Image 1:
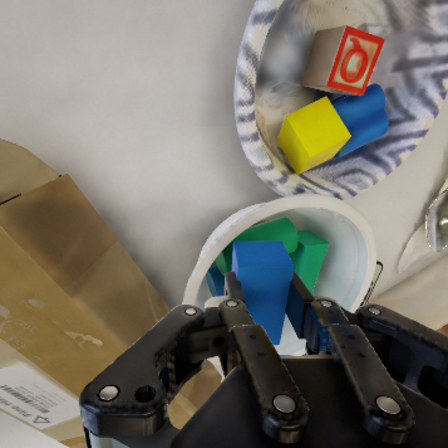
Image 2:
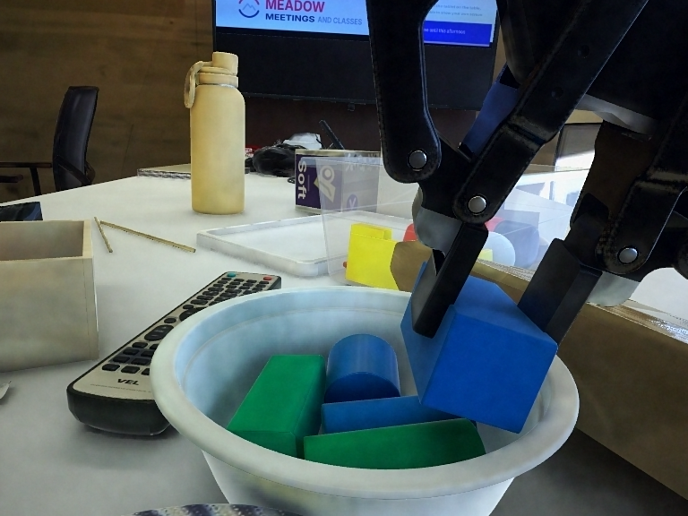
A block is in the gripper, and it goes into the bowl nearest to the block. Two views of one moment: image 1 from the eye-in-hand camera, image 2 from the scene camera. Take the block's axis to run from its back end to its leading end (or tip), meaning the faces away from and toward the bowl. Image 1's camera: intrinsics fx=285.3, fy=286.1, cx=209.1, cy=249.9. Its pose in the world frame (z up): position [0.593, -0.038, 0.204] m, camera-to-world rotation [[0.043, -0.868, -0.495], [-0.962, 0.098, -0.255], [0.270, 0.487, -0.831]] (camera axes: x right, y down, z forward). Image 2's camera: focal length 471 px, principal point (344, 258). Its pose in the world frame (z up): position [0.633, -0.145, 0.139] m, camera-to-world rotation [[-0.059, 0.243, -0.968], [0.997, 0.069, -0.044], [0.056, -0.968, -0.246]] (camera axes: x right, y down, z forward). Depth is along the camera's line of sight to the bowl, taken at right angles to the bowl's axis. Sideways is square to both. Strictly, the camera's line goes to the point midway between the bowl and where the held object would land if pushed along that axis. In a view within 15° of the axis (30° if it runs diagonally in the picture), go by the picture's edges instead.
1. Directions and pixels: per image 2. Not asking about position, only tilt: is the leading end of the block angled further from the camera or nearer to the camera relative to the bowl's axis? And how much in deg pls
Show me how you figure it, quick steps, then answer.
Leading end at (449, 371)
20 mm back along its center line: (470, 319)
If it were straight, that would be at (455, 317)
The difference has a component of 1.0 px further from the camera
At about 1.1 px/mm, that's 1.0 / 1.1 = 0.9 mm
Its back end leans asin(0.9 / 20) = 3° that way, so its leading end points nearer to the camera
Answer: 3 degrees nearer
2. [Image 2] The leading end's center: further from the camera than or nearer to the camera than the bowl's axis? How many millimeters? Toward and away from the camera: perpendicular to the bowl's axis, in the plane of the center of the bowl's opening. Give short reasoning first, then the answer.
Image 2: leading end at (449, 371), bowl at (363, 348)
Image 1: leading end at (253, 280), bowl at (284, 296)
Let g be the gap along the axis, d the offset away from image 2's camera, and s the offset to the right in image 2
s ≈ 31.8 mm
In image 2 it looks -5.5 mm out along the axis: 0.91 g + 0.42 d - 0.04 s = -5.5
In image 1 it looks -9.6 mm across the axis (right is positive): -0.7 d - 0.71 s = -9.6
Solving: g = 3.9 mm, d = -18.5 mm
Answer: 18.5 mm nearer
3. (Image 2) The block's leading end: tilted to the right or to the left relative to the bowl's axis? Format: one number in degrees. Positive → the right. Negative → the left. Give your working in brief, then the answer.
Leading end at (449, 371)
20 mm back along its center line: (470, 319)
If it were straight, that would be at (455, 317)
The difference has a component of 14.9 px to the right
At about 3.08 px/mm, that's 14.9 / 3.08 = 4.8 mm
Its back end leans asin(4.8 / 20) = 14° that way, so its leading end points to the left
Answer: -14
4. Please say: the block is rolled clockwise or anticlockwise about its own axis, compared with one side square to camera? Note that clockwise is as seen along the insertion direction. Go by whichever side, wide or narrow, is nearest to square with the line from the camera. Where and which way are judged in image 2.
Anticlockwise
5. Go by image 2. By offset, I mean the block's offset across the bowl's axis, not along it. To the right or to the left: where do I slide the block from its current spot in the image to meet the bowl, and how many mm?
To the left, 31.8 mm
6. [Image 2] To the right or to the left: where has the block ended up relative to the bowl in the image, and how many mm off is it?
To the right, 31.8 mm
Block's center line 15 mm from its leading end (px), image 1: (257, 294)
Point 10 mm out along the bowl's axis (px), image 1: (291, 304)
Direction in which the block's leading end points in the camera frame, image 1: [-0.02, -0.51, 0.86]
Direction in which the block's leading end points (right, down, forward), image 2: [-0.30, 0.93, 0.23]
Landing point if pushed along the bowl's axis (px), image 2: (447, 382)
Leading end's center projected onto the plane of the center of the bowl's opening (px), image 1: (251, 276)
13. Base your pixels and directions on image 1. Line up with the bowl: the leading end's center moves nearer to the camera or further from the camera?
Further
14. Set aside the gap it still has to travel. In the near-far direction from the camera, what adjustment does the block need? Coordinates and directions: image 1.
Move it farther from the camera.
